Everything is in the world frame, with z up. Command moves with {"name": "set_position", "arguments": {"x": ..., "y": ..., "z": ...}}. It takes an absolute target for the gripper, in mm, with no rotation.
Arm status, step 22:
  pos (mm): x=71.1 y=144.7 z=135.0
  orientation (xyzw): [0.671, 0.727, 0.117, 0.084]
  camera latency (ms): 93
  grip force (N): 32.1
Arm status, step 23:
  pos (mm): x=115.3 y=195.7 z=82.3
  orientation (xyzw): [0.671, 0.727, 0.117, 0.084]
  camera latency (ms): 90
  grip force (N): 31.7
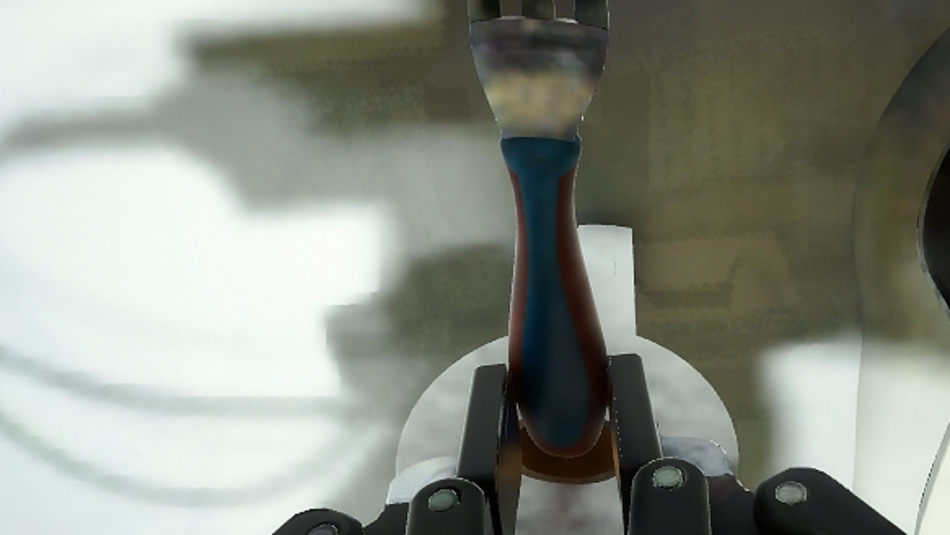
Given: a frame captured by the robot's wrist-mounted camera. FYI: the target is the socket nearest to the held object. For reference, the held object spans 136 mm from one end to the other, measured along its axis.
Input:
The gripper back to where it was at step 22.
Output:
{"name": "set_position", "arguments": {"x": 71.1, "y": 144.7, "z": 135.0}}
